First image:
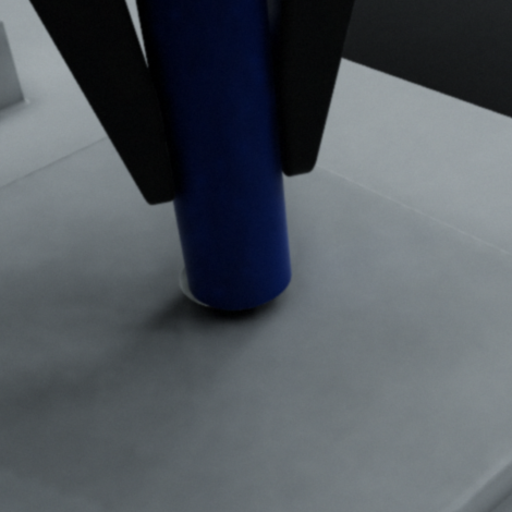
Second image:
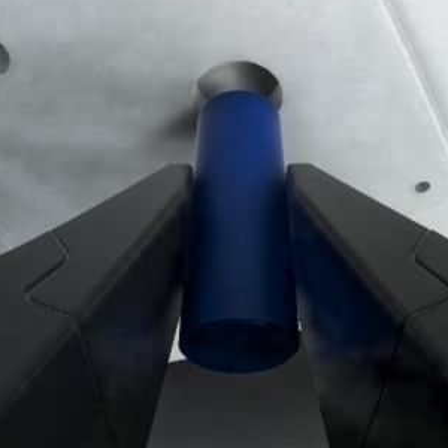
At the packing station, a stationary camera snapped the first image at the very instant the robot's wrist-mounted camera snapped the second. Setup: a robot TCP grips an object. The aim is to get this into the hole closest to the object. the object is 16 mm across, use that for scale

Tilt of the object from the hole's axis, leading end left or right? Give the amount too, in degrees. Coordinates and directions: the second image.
right, 0.4 degrees
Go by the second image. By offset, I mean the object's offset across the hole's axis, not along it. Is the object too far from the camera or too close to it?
Too far from the camera, by 4.3 mm.
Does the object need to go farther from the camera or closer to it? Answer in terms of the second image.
Closer to the camera, by 4.3 mm.
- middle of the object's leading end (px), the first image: (240, 279)
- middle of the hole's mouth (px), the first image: (233, 273)
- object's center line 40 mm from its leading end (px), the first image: (204, 22)
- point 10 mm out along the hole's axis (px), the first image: (226, 220)
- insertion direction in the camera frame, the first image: [0.10, 0.73, 0.67]
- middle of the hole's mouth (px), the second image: (237, 98)
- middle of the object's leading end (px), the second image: (239, 121)
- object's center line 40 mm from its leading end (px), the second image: (239, 296)
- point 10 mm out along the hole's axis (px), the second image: (237, 132)
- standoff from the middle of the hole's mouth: 1.8 mm
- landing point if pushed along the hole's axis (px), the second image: (239, 116)
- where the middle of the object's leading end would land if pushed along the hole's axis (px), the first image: (241, 289)
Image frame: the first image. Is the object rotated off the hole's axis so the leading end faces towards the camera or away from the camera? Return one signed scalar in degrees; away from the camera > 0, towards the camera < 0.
-0.6
